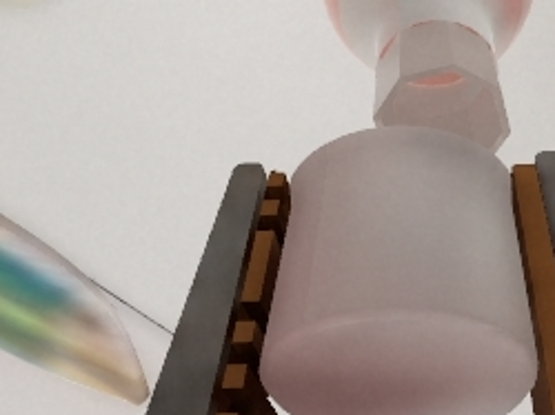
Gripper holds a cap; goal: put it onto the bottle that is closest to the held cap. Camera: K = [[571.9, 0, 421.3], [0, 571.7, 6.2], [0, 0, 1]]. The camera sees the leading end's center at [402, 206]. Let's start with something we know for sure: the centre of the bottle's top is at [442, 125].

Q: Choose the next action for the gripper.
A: Tilt the cap's rear end 12° toward the camera, pivoting on its leading end. Move the cap 6.8 mm right and 2.4 mm away from the camera. Then guide it straight on.
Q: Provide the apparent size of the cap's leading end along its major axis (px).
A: 230 px
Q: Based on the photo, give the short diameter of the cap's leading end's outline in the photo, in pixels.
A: 144 px
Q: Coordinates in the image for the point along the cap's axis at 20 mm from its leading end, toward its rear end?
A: [400, 363]
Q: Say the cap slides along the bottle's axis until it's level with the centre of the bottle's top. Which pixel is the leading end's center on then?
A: [402, 115]
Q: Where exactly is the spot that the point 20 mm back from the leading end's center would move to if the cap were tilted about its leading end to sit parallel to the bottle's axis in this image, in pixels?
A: [402, 340]
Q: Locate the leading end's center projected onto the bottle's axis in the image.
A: [452, 217]
